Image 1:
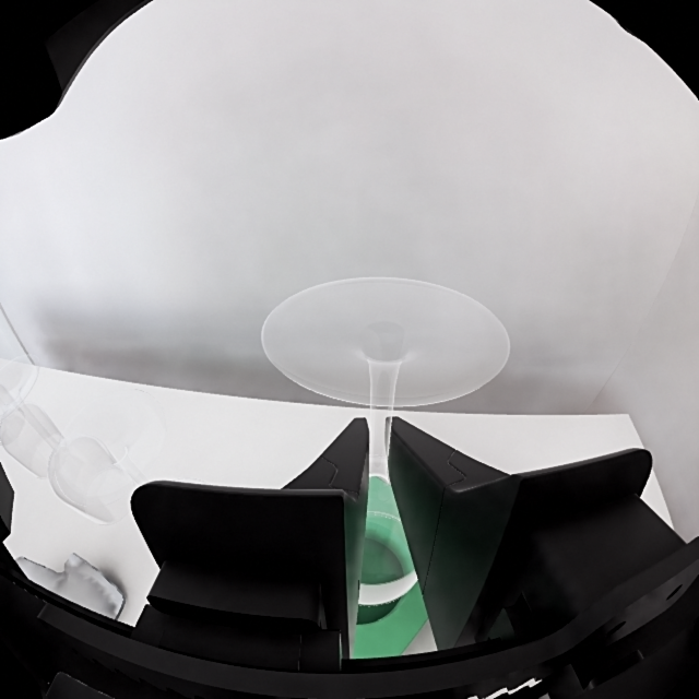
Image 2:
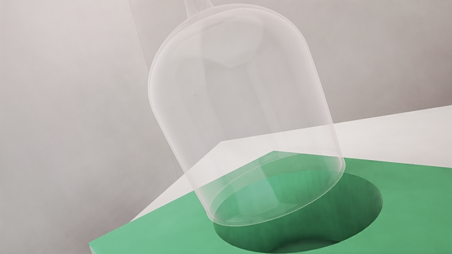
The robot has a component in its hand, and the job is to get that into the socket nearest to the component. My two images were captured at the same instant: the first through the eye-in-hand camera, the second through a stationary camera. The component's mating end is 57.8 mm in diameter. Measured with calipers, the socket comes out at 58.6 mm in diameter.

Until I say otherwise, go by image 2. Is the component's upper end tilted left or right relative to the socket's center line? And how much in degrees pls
left, 9.4 deg
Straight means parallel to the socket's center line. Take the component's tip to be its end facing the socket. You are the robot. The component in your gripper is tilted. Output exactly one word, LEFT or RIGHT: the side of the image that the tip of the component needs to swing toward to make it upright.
LEFT
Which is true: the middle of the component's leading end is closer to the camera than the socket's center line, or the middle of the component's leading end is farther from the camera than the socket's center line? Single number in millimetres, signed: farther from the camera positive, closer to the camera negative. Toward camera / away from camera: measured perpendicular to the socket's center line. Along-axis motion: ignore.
6.9
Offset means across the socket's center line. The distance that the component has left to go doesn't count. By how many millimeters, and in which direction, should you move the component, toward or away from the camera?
6.9 mm toward the camera
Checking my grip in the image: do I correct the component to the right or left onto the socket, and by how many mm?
Right, 5.4 mm
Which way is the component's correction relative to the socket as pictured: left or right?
Right
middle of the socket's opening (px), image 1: (357, 571)
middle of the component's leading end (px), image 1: (369, 557)
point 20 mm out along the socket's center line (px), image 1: (358, 564)
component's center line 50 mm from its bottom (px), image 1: (374, 511)
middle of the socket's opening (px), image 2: (292, 202)
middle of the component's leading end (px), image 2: (273, 184)
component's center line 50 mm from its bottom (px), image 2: (221, 60)
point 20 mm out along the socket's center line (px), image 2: (281, 150)
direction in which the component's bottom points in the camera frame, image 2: [0.39, 0.91, 0.14]
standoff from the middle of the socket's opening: 5.4 mm
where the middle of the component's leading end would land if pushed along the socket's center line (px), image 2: (276, 197)
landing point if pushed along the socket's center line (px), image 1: (368, 559)
